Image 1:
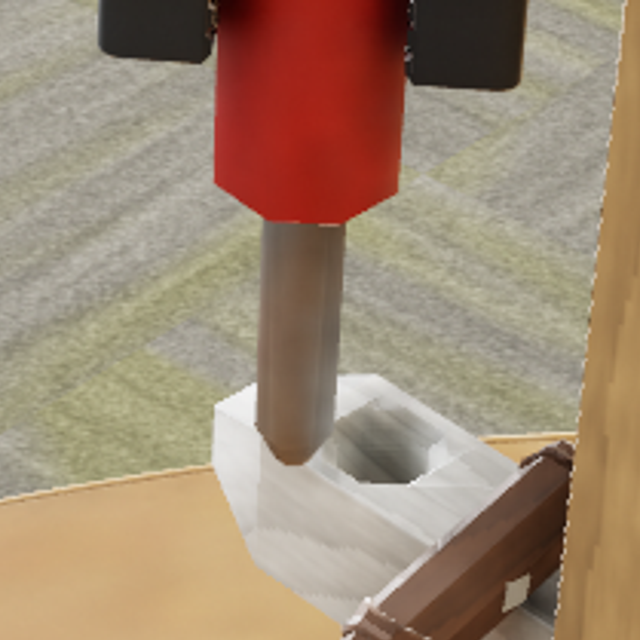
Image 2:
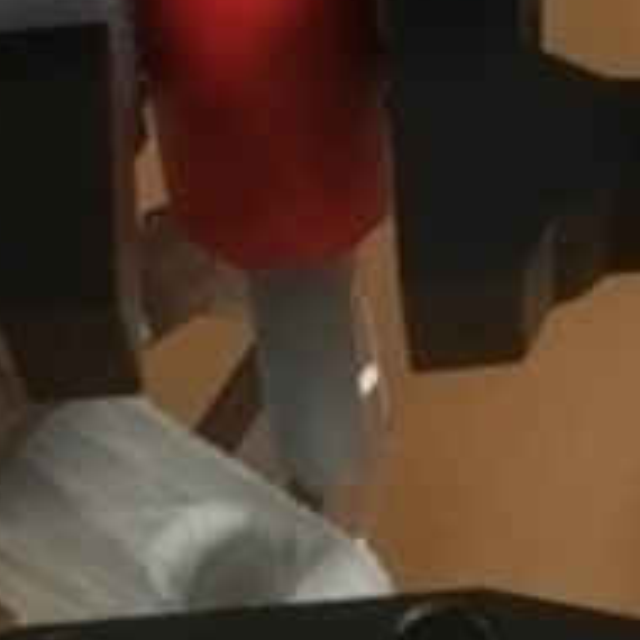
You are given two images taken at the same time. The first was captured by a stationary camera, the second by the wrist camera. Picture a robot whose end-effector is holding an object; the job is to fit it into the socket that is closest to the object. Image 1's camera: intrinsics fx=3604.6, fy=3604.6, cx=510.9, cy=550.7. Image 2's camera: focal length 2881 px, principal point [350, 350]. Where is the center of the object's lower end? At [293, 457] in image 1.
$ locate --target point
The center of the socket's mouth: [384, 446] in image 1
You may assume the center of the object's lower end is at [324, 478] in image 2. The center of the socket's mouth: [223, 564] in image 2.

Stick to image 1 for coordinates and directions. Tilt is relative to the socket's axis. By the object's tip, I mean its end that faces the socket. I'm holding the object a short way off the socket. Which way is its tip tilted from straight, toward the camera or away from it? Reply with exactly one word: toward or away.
away

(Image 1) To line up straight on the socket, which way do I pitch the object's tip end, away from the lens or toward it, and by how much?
Toward the lens, 4°

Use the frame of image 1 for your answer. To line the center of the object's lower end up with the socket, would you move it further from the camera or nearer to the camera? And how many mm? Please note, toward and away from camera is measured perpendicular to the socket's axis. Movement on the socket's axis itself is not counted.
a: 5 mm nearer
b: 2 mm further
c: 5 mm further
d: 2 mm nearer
c

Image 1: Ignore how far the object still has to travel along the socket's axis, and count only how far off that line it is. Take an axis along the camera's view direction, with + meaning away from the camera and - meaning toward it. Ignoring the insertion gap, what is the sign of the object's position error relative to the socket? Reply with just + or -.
-

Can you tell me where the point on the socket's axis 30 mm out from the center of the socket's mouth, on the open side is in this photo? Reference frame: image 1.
[407, 114]

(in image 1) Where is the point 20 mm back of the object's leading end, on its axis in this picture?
[302, 249]

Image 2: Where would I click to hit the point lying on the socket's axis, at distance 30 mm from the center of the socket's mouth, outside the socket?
[164, 279]

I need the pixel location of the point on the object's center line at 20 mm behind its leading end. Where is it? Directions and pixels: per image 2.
[296, 271]

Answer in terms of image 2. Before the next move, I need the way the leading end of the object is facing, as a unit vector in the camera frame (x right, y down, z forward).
[0.08, 0.64, 0.76]

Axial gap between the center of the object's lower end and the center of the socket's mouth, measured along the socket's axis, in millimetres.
2 mm

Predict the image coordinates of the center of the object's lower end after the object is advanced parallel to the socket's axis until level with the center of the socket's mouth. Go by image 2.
[327, 494]

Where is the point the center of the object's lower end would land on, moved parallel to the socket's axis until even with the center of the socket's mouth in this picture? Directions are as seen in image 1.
[292, 476]

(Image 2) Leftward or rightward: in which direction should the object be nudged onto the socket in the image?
Leftward

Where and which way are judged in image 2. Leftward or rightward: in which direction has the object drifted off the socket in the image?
Rightward
